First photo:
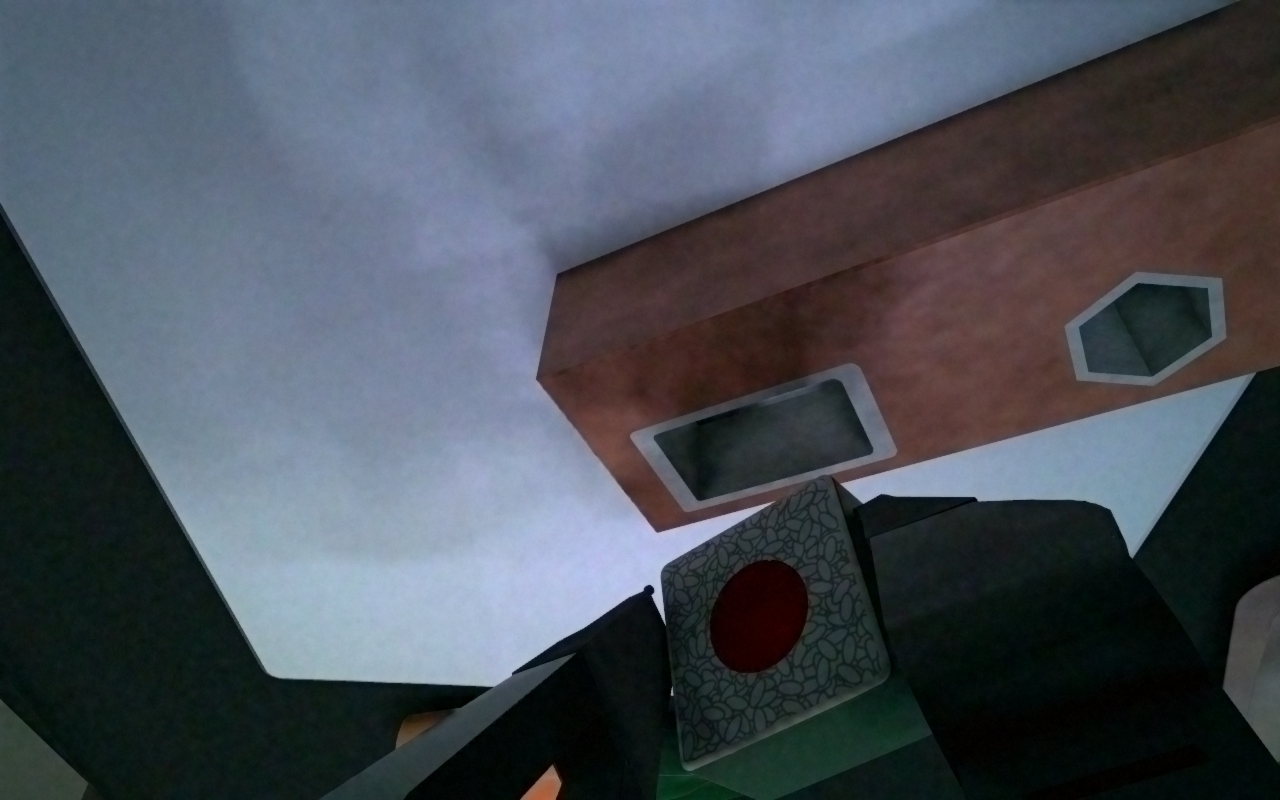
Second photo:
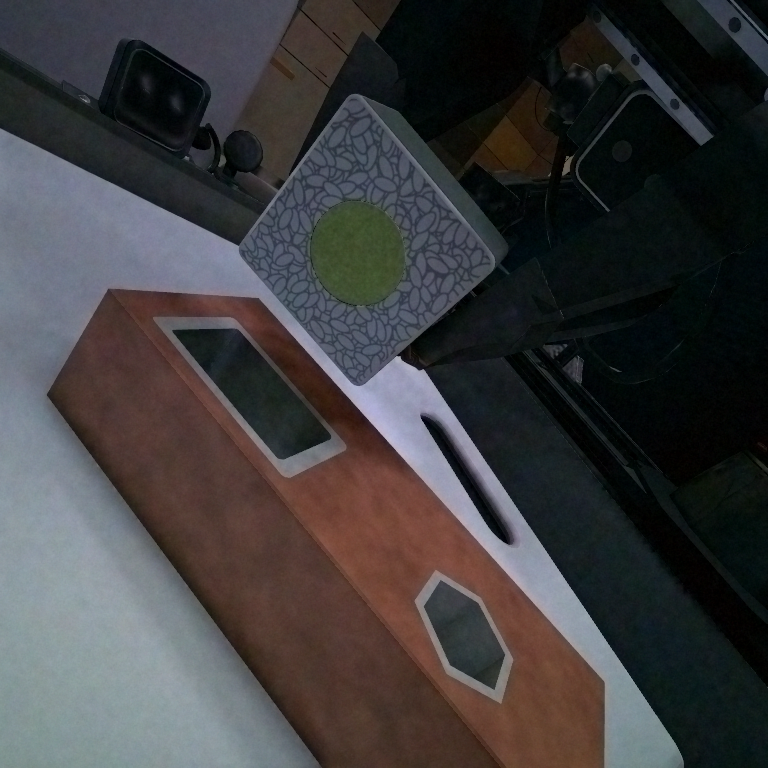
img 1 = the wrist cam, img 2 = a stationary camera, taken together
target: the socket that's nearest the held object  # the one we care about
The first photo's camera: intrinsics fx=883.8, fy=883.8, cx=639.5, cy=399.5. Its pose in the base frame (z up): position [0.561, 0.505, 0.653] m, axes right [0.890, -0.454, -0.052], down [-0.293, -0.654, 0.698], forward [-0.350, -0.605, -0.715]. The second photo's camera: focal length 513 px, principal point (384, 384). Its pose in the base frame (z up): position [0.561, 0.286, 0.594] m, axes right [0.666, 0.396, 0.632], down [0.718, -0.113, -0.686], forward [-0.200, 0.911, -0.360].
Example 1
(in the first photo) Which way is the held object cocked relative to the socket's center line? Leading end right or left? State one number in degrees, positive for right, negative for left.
-9
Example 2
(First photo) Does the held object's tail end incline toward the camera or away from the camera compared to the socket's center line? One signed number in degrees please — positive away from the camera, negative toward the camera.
+2
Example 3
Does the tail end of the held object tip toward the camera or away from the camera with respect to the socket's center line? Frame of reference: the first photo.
away
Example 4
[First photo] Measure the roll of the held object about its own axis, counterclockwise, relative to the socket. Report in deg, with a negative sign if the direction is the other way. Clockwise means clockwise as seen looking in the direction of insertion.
+13
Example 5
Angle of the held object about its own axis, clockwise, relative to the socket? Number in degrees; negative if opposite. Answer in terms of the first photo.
-13
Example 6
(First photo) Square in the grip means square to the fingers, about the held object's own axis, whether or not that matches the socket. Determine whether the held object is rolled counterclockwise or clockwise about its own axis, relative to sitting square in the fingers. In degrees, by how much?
counterclockwise, 11 degrees
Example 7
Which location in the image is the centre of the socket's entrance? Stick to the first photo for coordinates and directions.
(763, 444)
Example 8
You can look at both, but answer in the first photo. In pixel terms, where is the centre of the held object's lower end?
(770, 542)
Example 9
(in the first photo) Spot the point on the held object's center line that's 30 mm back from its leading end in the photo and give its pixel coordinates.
(812, 700)
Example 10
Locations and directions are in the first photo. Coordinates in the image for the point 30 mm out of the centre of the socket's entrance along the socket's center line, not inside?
(771, 570)
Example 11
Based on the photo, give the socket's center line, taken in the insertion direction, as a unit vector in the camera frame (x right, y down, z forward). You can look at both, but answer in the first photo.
[0.05, -0.70, 0.71]
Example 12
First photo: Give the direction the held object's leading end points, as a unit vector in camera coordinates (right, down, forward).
[-0.12, -0.70, 0.70]
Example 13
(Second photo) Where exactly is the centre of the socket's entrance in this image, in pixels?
(256, 386)
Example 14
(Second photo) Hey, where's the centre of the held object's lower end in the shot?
(317, 310)
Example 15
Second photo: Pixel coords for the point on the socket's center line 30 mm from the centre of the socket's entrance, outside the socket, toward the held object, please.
(333, 289)
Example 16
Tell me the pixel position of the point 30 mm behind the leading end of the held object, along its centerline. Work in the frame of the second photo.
(416, 210)
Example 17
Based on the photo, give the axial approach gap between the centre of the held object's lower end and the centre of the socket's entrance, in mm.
24 mm
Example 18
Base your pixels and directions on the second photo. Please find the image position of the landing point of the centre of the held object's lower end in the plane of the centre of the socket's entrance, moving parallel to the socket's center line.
(256, 387)
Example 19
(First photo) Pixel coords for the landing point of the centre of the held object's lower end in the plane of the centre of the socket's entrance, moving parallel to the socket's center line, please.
(763, 444)
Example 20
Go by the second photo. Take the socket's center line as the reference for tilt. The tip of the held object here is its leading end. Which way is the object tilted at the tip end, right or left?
Left
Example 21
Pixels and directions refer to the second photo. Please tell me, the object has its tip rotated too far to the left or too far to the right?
Too far to the left.
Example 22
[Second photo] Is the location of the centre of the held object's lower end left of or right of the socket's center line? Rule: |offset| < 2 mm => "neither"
neither
